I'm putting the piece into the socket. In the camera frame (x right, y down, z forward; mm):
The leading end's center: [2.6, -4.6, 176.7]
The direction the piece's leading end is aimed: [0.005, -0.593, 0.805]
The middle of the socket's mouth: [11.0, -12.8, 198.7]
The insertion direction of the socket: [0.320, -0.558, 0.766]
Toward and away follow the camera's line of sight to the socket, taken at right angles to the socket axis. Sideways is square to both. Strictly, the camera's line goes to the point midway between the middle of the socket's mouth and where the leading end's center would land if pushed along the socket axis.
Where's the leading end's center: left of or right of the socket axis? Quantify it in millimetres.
3 mm left

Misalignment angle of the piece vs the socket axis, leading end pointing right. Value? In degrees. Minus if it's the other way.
-17

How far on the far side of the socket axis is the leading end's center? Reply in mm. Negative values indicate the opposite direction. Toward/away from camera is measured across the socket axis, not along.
-6
